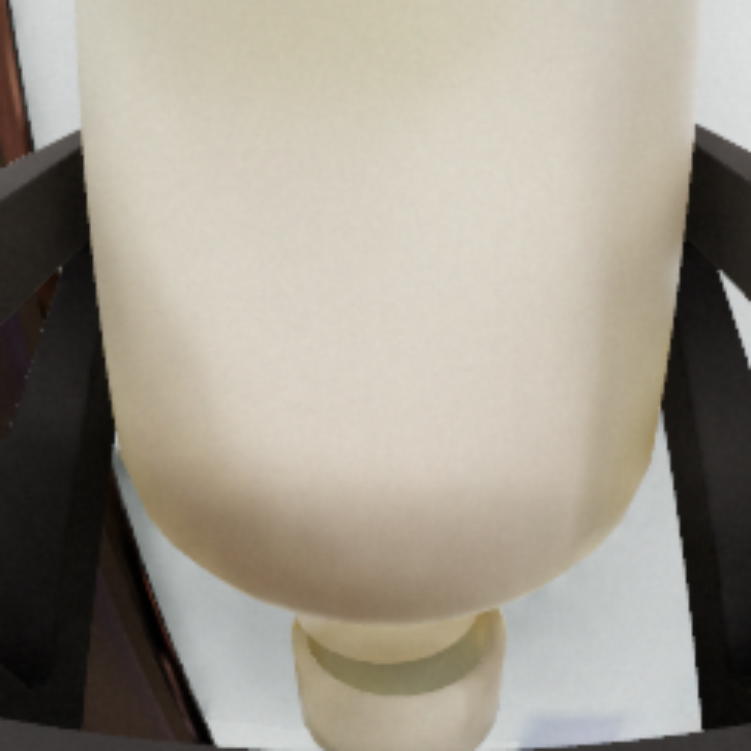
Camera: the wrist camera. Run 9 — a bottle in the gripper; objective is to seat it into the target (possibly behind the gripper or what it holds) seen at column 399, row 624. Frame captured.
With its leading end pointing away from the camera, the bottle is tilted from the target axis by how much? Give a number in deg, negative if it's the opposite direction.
-0.8

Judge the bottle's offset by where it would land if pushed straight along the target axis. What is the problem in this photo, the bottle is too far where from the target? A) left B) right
A

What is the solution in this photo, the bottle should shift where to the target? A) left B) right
B

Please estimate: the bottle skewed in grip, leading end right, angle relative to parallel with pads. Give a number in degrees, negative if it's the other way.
-1.2

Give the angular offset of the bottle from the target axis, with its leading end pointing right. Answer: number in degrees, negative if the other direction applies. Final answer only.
-0.7
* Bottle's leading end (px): x=386, y=594
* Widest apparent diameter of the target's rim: 189 px
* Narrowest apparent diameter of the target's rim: 134 px
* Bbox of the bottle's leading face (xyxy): [292, 535, 479, 663]
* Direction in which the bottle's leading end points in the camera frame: [-0.01, 0.94, 0.34]
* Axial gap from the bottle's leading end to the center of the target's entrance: 6.0 mm
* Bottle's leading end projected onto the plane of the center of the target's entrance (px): x=386, y=623
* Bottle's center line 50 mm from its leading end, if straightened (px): x=381, y=257
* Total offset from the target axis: 1.8 mm
